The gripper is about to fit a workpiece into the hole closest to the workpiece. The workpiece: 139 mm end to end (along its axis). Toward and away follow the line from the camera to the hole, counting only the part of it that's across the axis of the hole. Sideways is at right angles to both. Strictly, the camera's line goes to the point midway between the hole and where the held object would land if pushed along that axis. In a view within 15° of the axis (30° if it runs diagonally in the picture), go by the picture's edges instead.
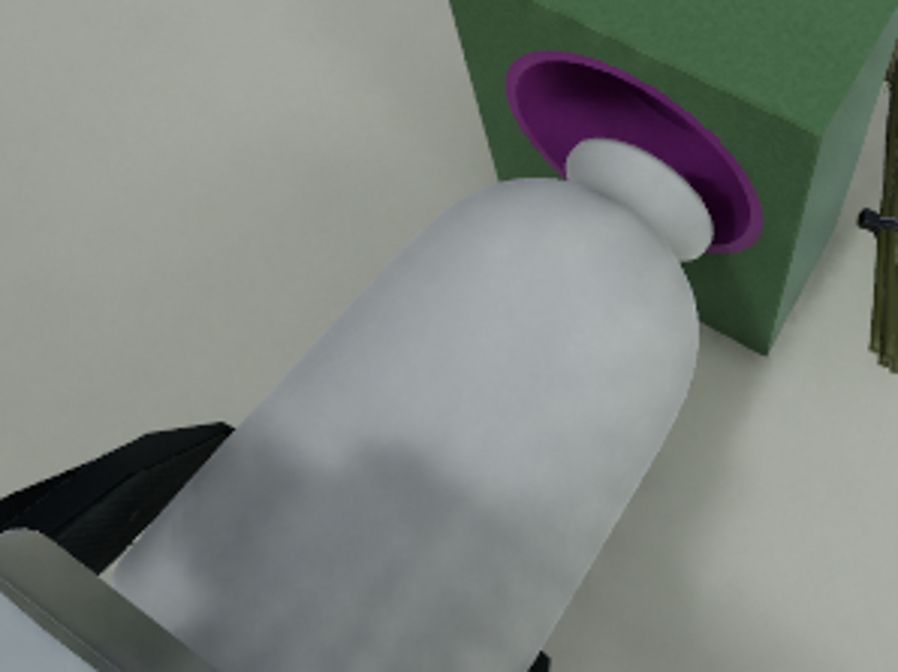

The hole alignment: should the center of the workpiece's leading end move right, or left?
Left
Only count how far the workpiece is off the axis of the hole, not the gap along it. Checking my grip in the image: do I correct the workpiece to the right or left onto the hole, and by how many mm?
Left, 9 mm
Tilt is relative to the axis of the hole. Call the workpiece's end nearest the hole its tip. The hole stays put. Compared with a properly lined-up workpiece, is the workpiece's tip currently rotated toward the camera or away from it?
The tip is rotated 5° away from the camera.
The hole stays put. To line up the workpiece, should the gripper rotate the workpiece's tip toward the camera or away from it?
Rotate the tip 5° toward the camera.
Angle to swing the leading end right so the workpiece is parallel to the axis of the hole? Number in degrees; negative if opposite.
-2
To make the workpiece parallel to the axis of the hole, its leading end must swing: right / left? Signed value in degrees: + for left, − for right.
2
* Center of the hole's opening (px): [629, 159]
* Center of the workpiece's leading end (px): [640, 198]
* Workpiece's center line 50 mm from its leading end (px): [533, 341]
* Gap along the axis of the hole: 9 mm
